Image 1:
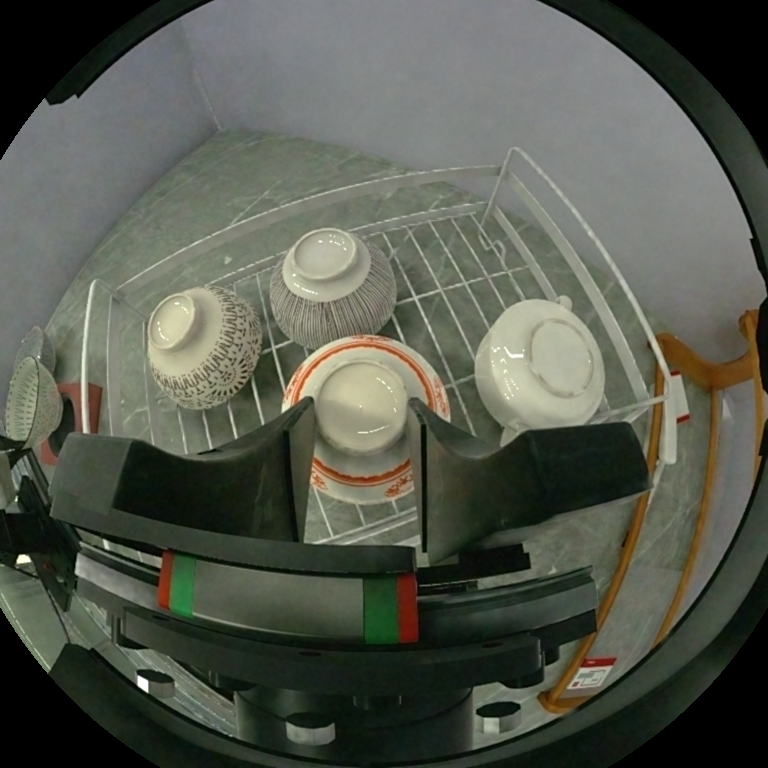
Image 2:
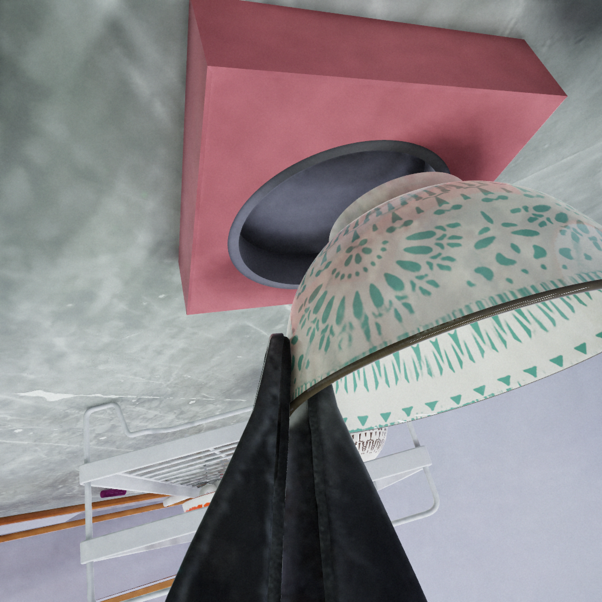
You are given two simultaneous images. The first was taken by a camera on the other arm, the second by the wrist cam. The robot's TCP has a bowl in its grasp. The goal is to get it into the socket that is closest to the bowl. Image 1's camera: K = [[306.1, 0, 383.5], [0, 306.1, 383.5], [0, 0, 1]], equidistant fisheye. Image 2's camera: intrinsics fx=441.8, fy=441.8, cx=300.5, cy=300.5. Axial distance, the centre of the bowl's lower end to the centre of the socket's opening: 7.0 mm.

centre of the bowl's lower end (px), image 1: (54, 411)
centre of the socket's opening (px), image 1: (60, 424)
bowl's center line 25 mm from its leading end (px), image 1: (40, 407)
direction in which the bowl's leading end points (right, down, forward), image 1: [-0.02, 0.24, 0.97]
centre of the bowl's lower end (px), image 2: (397, 222)
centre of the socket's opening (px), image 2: (340, 230)
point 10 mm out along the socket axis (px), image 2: (348, 251)
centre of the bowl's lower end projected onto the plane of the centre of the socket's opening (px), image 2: (390, 207)
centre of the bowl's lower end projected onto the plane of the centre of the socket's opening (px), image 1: (57, 412)
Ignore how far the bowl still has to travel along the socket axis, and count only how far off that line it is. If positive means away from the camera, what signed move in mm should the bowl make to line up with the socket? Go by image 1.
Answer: -13.8 mm
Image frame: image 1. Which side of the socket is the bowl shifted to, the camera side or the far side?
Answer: The far side, 13.8 mm.
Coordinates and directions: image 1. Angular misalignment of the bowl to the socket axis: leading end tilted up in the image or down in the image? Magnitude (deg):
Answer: 0°
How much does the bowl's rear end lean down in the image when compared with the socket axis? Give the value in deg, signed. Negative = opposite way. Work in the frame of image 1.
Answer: 0
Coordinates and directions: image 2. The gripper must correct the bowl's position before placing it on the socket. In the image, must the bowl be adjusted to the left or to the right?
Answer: To the left
